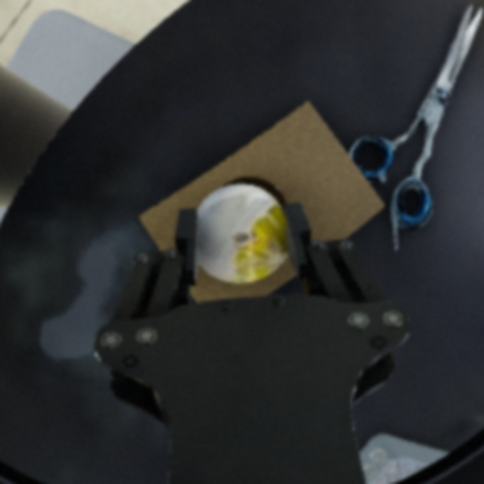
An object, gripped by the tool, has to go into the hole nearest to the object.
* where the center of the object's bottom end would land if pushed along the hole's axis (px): [238, 224]
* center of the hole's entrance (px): [249, 217]
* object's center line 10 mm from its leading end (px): [240, 234]
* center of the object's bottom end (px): [239, 227]

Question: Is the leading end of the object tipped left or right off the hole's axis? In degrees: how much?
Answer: 2° left

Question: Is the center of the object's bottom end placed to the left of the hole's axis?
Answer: yes

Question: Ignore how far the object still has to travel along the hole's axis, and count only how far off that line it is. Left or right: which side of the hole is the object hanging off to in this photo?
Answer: left

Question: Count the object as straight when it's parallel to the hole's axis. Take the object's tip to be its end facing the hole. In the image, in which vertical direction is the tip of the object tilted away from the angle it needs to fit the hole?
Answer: Up

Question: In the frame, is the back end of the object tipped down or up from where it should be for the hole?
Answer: down
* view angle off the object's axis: 19°
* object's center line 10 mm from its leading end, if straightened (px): [240, 228]

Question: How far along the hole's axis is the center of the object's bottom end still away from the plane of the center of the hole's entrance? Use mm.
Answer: Can't tell exactly from nearly end-on: roughly 2 to 25 mm. A look from the side would settle it.

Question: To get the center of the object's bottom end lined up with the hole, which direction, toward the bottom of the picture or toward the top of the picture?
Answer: up

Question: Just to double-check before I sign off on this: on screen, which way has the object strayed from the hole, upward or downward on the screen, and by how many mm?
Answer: Downward, 3.5 mm
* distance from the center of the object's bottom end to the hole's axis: 6.4 mm
